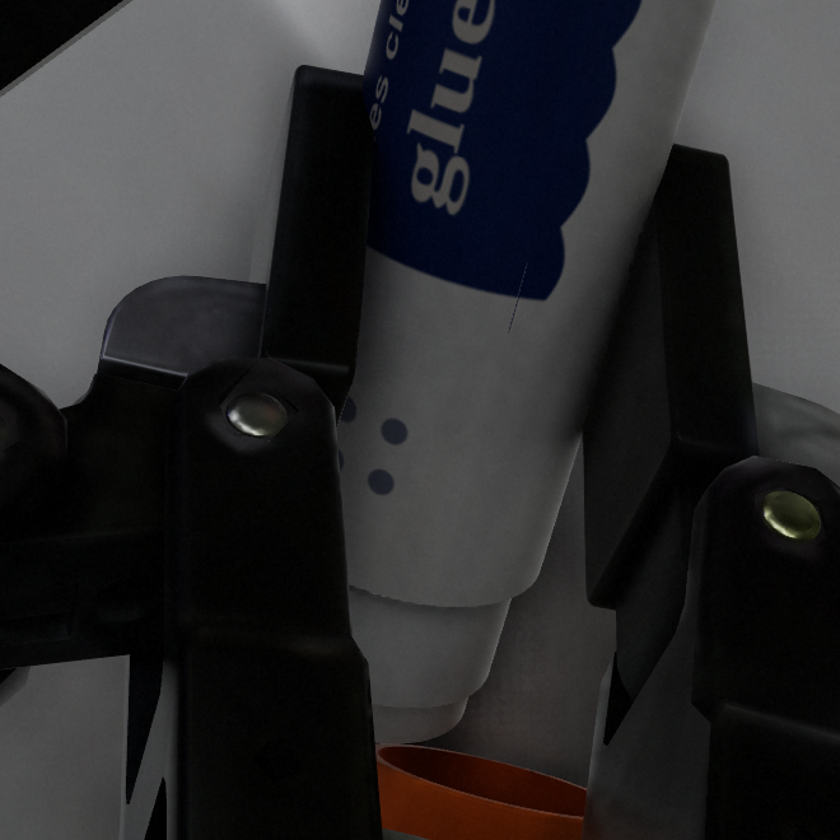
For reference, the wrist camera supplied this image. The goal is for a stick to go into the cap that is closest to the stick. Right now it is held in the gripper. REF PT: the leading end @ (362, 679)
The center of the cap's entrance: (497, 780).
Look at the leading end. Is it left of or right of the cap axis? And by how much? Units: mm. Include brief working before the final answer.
Leading end at (362, 679), cap at (497, 780)
Gap along the axis ≈ 6.9 mm
Pushed straight in, it lands at (346, 747)
Its miss has a component of 154.4 px left
Scale that way ≈ 10.11 px/mm
Offset = 154.4 / 10.11 = 15.3 mm
So: 15.3 mm left

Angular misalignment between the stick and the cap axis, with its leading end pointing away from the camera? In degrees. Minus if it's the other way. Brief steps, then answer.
If it were straight, the stick would be seen about 83° from end-on
It's seen about 58° from end-on
Its tail end leans 83 - 58 = 25° towards the camera, so its leading end points away from the camera
So: 25

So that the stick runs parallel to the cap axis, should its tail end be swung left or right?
Left

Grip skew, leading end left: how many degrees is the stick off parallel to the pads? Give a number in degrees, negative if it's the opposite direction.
0

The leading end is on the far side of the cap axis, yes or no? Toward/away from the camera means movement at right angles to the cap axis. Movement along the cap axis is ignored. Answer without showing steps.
No

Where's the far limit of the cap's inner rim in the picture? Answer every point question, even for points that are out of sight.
(496, 762)

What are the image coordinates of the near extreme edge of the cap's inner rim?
(497, 801)

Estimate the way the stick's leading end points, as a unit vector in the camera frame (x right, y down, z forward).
[-0.21, 0.88, 0.43]

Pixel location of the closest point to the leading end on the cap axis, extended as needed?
(513, 712)

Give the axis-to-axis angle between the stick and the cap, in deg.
25
